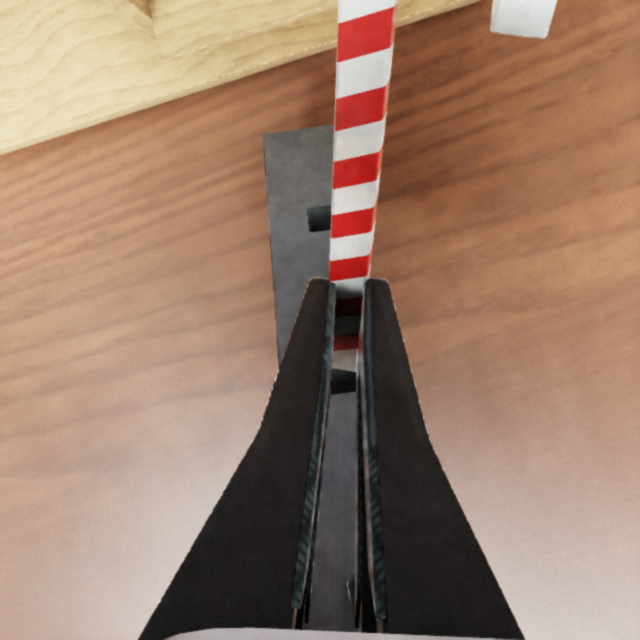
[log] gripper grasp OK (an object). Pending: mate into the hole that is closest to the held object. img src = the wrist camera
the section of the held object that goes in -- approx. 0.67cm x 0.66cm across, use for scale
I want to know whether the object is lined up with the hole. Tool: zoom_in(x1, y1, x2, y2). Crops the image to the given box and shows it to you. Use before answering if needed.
zoom_in(240, 280, 500, 540)
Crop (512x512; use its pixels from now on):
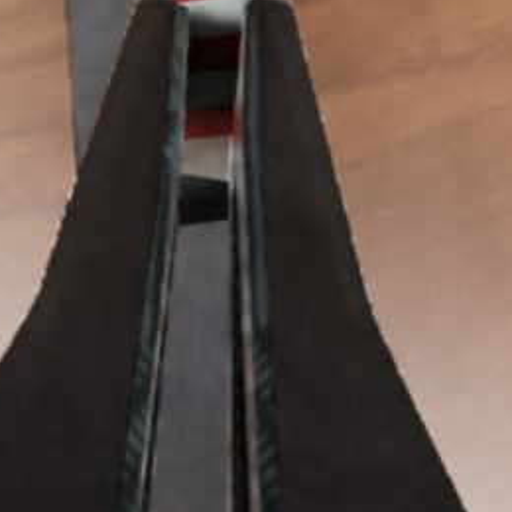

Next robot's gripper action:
Tilt the object's rear end 6 degrees to the left, pivoting on its leading end. Roll it 16 degrees anticlockwise, as seen from its rear end. Shift the object 0.0097 m further from the camera. Then guide it straight in.

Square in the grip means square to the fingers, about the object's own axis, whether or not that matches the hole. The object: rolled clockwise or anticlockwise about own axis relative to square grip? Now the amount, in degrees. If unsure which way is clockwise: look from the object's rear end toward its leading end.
8 degrees clockwise
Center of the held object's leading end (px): (205, 152)
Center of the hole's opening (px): (205, 189)
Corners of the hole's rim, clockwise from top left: (163, 161), (238, 152), (248, 217), (170, 227)
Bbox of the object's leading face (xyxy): [168, 122, 241, 184]
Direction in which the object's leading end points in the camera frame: [-0.01, 0.59, 0.81]
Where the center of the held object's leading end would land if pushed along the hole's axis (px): (217, 259)
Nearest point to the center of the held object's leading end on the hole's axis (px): (192, 77)
